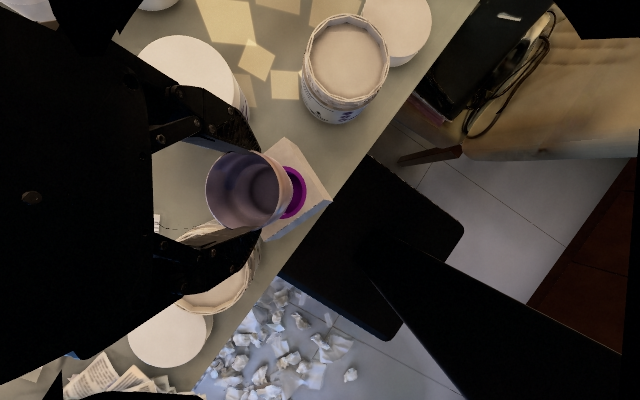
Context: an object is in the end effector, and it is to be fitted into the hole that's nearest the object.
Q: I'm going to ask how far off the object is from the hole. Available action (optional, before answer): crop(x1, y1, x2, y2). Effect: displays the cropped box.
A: crop(210, 130, 320, 240)
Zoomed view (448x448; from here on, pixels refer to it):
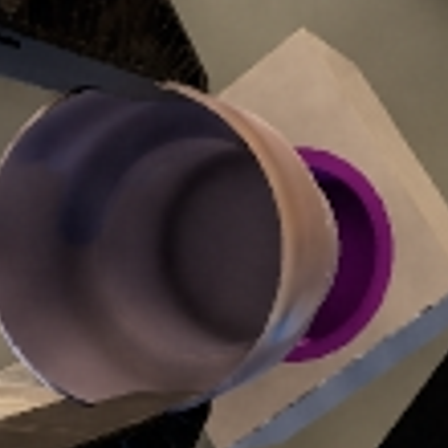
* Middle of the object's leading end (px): (250, 246)
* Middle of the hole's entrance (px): (292, 254)
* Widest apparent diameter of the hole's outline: 180 px
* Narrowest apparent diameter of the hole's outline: 162 px
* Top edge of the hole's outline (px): (308, 165)
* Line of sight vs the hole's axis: 27 degrees
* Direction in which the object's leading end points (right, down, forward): [0.20, -0.05, 0.98]
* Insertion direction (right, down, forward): [0.30, 0.05, 0.95]
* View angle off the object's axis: 23 degrees
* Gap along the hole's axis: 21.4 mm
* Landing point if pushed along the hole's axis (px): (291, 253)

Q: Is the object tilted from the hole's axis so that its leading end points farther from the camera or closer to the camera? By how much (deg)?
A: Farther, 7 degrees

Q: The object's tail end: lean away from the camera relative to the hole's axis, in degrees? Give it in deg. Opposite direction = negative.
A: -7

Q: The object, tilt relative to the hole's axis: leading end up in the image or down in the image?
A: Up

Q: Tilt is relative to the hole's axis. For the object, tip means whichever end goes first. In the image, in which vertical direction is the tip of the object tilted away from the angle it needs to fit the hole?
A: Up
